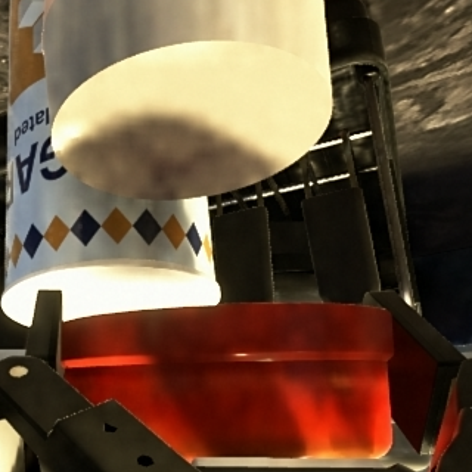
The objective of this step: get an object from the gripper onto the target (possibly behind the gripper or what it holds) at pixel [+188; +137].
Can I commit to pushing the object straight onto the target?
Not yet. Tilt the object's tail end 3° right and 10° toward the camera, pivoting on its leading end. Move the object 0.23 cm left and 2.27 cm toward the camera. Then slide it straight on.
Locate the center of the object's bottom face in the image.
x=216, y=321
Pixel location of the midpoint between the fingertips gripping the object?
x=204, y=311
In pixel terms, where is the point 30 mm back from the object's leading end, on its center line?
x=222, y=450
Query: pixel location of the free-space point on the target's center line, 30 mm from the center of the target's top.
x=199, y=259
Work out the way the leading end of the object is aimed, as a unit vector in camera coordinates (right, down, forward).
[-0.02, -0.99, 0.16]
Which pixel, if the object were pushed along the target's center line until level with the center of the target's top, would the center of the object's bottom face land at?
x=202, y=183
